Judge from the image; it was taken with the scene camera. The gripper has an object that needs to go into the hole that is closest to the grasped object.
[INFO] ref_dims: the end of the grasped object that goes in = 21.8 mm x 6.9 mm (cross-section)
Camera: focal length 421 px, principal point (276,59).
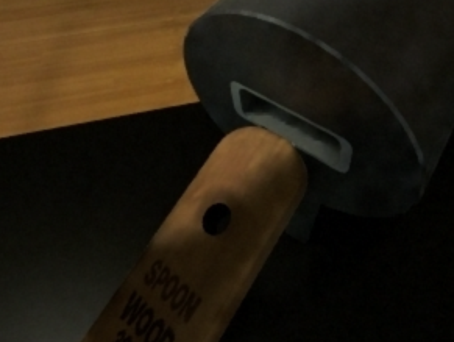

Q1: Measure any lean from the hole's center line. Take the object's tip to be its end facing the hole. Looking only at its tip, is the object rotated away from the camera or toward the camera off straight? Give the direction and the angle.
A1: Toward the camera, 11°

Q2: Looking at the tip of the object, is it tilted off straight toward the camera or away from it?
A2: Toward

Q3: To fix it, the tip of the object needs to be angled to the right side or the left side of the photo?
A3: It needs to be angled to the right side.

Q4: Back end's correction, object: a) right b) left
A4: b

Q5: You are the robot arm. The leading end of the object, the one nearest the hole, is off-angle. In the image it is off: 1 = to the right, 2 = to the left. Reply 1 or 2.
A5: 2
